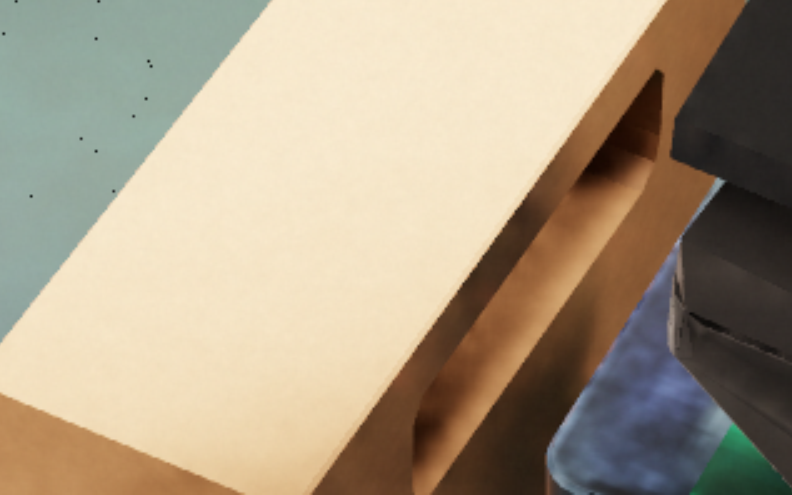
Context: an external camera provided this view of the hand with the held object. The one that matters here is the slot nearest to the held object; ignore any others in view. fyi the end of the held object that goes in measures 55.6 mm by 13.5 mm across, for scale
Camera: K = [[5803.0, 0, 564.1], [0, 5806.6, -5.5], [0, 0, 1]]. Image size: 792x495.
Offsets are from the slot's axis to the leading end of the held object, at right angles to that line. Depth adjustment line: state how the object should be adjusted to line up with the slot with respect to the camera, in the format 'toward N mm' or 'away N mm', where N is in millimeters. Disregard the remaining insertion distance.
toward 3.3 mm
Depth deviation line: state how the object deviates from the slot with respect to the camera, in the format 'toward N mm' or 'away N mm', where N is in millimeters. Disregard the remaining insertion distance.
away 3.3 mm
